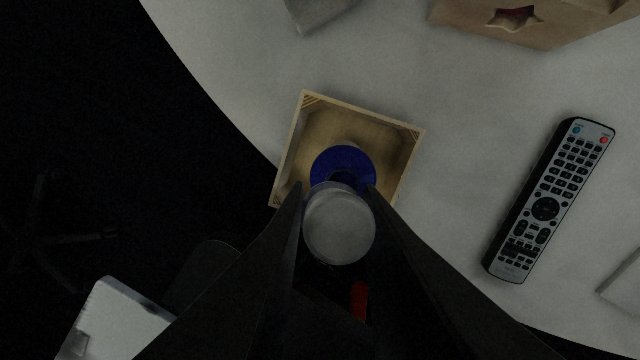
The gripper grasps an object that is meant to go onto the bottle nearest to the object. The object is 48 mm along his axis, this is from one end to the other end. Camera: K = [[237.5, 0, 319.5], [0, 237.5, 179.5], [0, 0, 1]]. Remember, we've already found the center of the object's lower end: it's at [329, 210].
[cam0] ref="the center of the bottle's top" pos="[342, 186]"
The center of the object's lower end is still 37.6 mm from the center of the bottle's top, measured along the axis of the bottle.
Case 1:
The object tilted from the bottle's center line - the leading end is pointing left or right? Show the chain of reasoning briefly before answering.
Leading end at [329, 210]
30 mm back along its center line: [335, 219]
If it were straight, that would be at [325, 235]
The difference has a component of 10.3 px right
At about 2.66 px/mm, that's 10.3 / 2.66 = 3.9 mm
Its rear end leans asin(3.9 / 30) = 7° that way, so its leading end points left
Answer: left
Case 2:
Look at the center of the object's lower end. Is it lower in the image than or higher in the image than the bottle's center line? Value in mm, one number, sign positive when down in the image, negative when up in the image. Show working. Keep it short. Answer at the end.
Leading end at [329, 210], bottle at [342, 186]
Gap along the axis ≈ 37.6 mm
Pushed straight on, it lands at [333, 192]
Its miss has a component of 6.2 px down in the image
Scale that way ≈ 1.49 px/mm
Offset = 6.2 / 1.49 = 4.2 mm
Answer: +4.2
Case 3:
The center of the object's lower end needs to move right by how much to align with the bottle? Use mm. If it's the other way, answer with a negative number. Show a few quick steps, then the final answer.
Leading end at [329, 210], bottle at [342, 186]
Gap along the axis ≈ 37.6 mm
Pushed straight on, it lands at [333, 192]
Its miss has a component of 9.0 px left
Scale that way ≈ 1.54 px/mm
Offset = 9.0 / 1.54 = 5.8 mm
Answer: +5.8
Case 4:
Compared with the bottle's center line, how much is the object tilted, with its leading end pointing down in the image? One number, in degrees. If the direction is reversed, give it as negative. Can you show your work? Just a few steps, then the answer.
Leading end at [329, 210]
30 mm back along its center line: [335, 219]
If it were straight, that would be at [325, 235]
The difference has a component of 15.0 px up in the image
At about 2.5 px/mm, that's 15.0 / 2.5 = 6.0 mm
Its rear end leans asin(6.0 / 30) = 12° that way, so its leading end points down in the image
Answer: +12
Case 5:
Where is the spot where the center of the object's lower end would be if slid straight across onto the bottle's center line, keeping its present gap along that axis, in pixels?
[341, 202]
